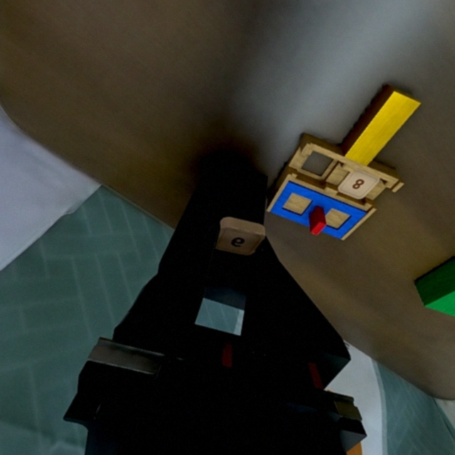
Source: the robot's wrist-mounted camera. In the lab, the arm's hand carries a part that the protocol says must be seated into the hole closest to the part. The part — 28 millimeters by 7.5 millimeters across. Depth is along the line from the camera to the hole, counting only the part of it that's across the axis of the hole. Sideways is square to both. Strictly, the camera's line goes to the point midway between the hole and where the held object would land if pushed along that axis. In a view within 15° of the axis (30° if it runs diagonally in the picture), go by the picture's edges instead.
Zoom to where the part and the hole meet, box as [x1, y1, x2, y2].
[180, 200, 280, 300]
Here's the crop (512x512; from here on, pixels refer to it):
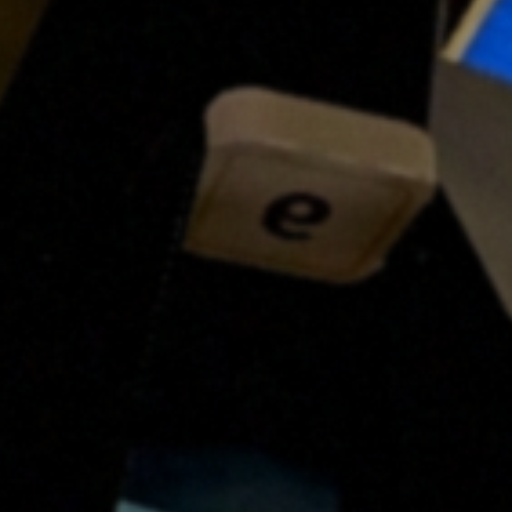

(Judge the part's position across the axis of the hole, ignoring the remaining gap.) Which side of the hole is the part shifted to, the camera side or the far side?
The far side, 2.0 mm.

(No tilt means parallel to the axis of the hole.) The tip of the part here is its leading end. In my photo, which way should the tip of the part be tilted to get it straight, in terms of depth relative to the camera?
Toward the camera

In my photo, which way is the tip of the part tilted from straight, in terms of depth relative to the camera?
Away from the camera

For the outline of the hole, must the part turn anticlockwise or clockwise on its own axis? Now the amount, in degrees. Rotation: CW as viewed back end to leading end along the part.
Clockwise, 8°

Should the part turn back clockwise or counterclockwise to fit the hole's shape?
clockwise

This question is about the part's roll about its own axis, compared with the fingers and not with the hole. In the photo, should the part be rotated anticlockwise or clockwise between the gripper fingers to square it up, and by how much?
It should be rotated 6° clockwise between the fingers.

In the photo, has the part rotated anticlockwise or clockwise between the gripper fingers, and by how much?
It has rotated 6° anticlockwise between the fingers.
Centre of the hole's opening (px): (267, 270)
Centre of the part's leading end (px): (264, 245)
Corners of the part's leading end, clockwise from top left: (178, 202), (351, 240), (350, 288), (172, 251)
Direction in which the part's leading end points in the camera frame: [-0.28, 0.54, 0.79]
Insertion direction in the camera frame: [-0.29, 0.65, 0.70]
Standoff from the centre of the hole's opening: 1.7 mm
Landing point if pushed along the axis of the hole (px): (260, 253)
